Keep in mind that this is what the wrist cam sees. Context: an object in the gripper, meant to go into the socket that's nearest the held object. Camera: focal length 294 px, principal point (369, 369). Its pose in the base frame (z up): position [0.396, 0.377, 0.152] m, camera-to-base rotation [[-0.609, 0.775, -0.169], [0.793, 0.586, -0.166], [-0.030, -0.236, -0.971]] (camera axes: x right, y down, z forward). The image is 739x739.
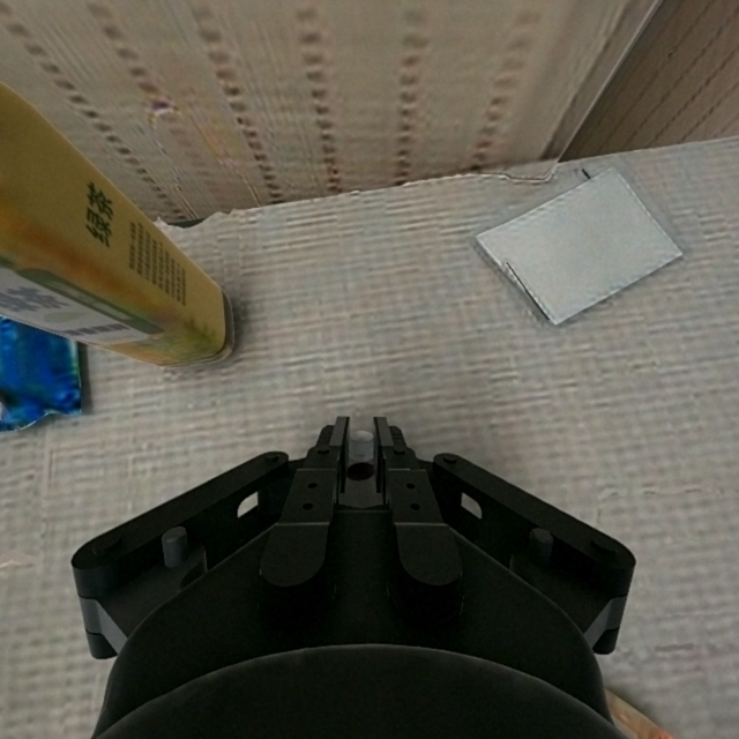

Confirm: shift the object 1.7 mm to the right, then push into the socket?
No. That move goes the wrong way. Swing the object's rear end 7 degrees to the left, pivoting on its leading end. Shift the object 1.7 mm to the left. Then guide it straight in.

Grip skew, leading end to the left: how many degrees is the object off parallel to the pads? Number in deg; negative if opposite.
0

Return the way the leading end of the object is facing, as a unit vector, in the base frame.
[0.73, 0.51, -0.47]

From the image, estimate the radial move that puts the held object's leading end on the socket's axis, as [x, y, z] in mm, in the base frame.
[1.3, -1.0, 0.5]

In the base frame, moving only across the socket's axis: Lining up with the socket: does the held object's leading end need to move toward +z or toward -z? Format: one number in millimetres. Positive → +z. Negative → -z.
0.5
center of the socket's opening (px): (360, 471)
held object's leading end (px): (361, 454)
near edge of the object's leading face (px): (362, 461)
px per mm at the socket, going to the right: 1.9
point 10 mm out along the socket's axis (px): (358, 454)
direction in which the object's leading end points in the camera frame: [-0.03, 0.97, 0.25]

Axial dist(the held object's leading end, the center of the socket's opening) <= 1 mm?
no
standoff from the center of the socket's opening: 9.7 mm
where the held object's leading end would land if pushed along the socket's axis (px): (363, 470)
